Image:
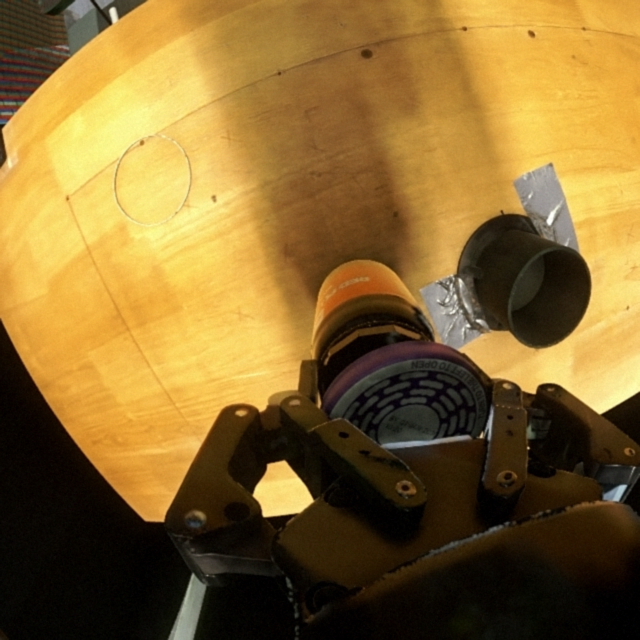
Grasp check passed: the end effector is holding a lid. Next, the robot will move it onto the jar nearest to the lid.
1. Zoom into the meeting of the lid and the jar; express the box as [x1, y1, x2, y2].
[270, 280, 530, 540]
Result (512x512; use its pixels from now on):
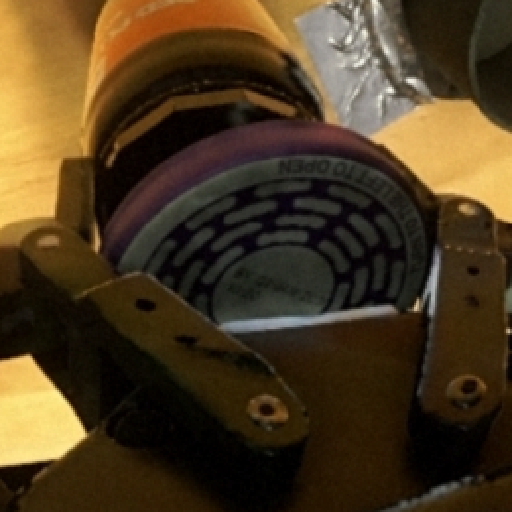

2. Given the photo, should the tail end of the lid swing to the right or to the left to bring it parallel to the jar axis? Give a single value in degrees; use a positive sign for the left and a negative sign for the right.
3

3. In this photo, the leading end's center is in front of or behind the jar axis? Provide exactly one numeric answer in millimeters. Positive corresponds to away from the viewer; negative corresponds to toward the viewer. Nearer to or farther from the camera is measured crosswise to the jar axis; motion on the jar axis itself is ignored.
-3.6

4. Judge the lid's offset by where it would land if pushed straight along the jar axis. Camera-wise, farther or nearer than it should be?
Nearer
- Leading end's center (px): (264, 271)
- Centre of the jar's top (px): (222, 216)
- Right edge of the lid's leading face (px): (419, 219)
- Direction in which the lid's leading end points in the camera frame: [-0.01, -0.37, 0.93]
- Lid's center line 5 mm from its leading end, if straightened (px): (268, 287)
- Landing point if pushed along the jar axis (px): (244, 198)
